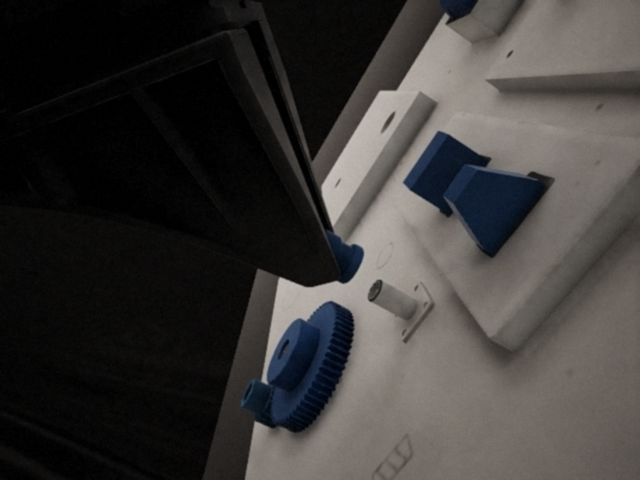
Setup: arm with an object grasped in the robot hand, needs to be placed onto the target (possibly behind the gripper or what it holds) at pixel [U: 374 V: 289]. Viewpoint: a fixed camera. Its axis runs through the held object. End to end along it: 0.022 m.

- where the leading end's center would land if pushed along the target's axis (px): (377,279)
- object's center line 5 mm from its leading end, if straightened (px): (340,259)
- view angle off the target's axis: 69 degrees
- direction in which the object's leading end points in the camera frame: [0.86, 0.47, 0.21]
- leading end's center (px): (353,265)
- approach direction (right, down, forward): [0.86, 0.48, 0.19]
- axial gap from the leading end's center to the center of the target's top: 1.0 cm
